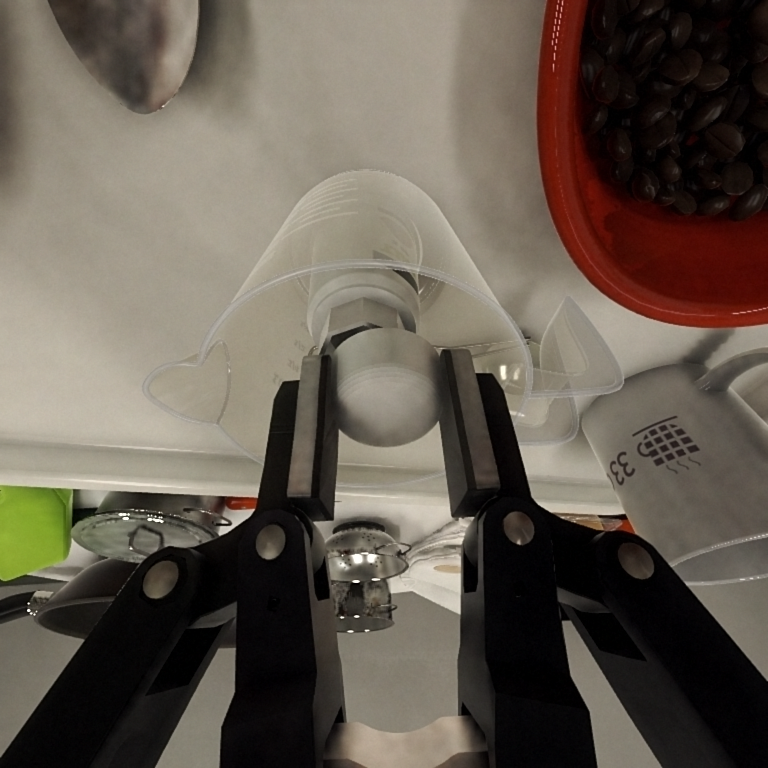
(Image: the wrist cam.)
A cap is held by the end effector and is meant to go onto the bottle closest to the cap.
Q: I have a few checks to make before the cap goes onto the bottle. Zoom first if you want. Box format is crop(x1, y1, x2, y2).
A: crop(270, 240, 520, 490)
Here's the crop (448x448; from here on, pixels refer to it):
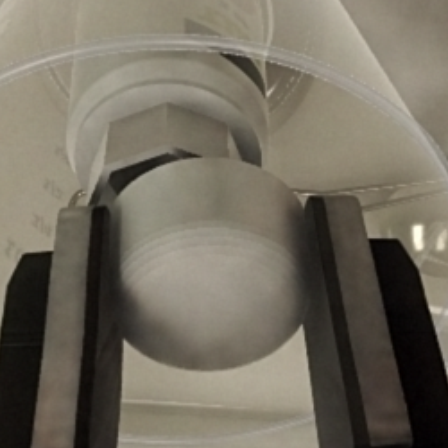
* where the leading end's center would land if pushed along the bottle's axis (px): (205, 221)
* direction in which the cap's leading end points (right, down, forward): [-0.03, -0.68, 0.73]
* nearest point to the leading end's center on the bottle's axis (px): (167, 235)
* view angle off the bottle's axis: 42.1°
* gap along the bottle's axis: 5.1 mm
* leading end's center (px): (206, 243)
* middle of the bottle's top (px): (167, 212)
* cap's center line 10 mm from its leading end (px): (208, 289)
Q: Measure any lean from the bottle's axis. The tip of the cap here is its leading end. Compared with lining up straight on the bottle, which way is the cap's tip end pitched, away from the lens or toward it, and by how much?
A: Away from the lens, 3.2°
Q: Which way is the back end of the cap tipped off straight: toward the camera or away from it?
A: The back end is tipped toward the camera.
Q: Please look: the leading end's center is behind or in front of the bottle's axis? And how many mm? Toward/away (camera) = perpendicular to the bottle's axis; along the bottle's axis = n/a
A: 1.9 mm behind
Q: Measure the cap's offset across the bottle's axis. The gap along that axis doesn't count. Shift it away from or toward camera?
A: Toward
